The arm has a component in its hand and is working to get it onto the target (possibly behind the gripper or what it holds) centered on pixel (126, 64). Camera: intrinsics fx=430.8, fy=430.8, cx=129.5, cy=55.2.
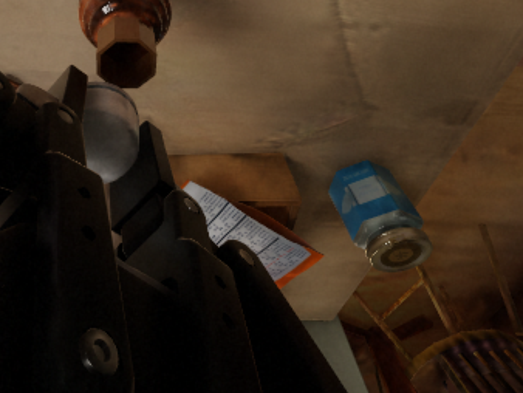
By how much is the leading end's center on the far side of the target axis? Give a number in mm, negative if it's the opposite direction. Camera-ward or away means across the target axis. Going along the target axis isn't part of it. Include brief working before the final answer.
Leading end at (97, 119), target at (126, 64)
Gap along the axis ≈ 18.0 mm
Pushed straight on, it lands at (99, 88)
Its miss has a component of 24.1 px away from the camera
Scale that way ≈ 2.11 px/mm
Offset = 24.1 / 2.11 = 11.4 mm
=> 11.4

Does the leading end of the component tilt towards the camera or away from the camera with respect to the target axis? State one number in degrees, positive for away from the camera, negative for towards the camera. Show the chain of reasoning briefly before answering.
If it were straight, the component would be seen about 41° from end-on
It's seen about 28° from end-on
Its tail end leans 41 - 28 = 13° towards the camera, so its leading end points away from the camera
=> 13

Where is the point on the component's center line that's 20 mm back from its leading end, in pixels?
(95, 149)

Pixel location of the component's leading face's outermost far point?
(96, 155)

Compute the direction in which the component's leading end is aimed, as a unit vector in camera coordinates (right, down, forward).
[-0.05, -0.33, 0.94]

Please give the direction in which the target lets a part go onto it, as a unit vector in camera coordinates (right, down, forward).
[-0.02, -0.55, 0.84]

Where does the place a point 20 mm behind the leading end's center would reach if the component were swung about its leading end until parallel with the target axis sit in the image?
(94, 161)
